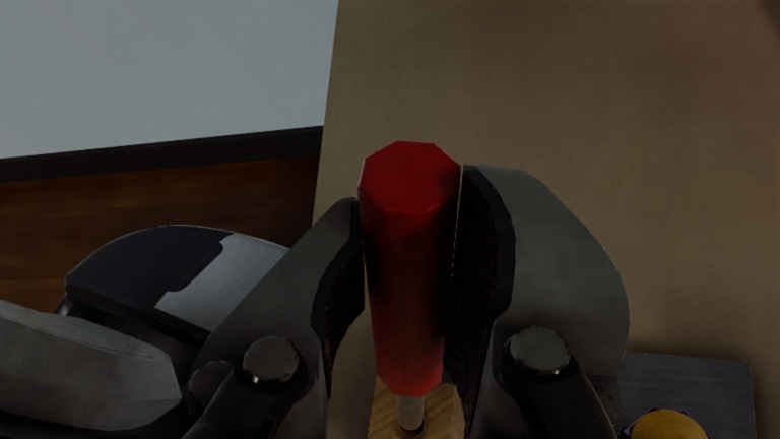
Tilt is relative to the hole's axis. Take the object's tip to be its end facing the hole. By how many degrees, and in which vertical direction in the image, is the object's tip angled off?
14° down
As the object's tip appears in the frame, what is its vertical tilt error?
Tip tilted down
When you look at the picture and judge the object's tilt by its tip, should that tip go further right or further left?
The tip should go further right.
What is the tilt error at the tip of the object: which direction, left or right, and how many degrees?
Left, 13°
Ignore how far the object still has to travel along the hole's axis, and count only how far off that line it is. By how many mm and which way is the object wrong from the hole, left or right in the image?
3.6 mm right
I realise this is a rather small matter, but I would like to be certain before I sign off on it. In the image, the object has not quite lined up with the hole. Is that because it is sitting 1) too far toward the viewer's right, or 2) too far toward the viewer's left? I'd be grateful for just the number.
1
